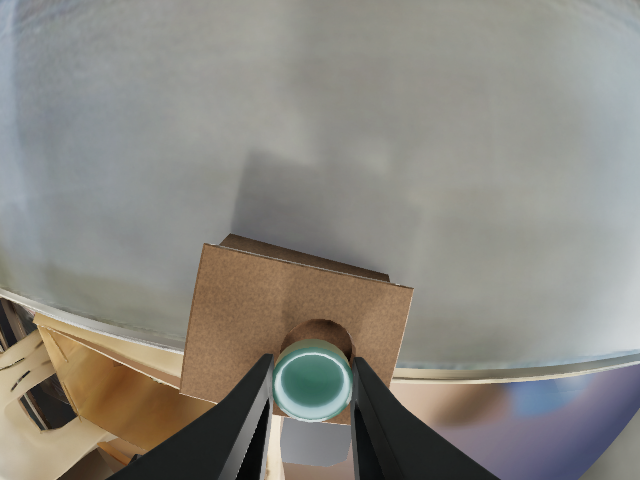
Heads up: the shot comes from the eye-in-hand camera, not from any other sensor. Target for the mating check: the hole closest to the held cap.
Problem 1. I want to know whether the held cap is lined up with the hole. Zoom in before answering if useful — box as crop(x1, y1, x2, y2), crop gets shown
crop(210, 300, 370, 460)
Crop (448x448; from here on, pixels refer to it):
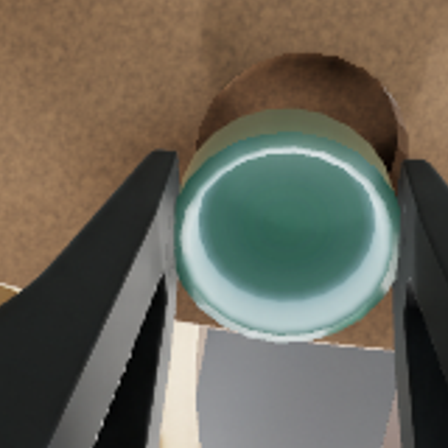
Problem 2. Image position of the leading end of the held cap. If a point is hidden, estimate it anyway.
(286,209)
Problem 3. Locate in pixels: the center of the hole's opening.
(303,156)
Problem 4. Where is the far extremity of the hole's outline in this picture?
(333,248)
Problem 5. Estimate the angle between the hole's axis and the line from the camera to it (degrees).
19 degrees
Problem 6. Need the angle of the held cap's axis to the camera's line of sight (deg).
21 degrees
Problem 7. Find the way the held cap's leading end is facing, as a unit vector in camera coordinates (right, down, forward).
[-0.03, 0.05, 1.00]
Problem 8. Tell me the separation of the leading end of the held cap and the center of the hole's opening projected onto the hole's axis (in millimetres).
8.7 mm
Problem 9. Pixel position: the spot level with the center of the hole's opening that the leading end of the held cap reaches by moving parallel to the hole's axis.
(280,187)
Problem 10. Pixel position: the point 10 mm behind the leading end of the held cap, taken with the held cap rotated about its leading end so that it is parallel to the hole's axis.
(294,239)
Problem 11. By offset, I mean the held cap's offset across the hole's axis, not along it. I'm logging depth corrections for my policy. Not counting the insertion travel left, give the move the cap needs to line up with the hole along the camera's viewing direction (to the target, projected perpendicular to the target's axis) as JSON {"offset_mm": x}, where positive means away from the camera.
{"offset_mm": -3.5}
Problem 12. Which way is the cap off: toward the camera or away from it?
Away from the camera, 3.5 mm.
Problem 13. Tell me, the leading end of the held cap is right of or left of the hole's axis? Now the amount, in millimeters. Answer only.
left, 4.4 mm
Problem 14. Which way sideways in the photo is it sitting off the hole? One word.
left
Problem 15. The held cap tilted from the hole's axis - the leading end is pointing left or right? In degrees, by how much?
right, 5 degrees
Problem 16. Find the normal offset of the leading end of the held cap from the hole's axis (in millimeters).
5.6 mm
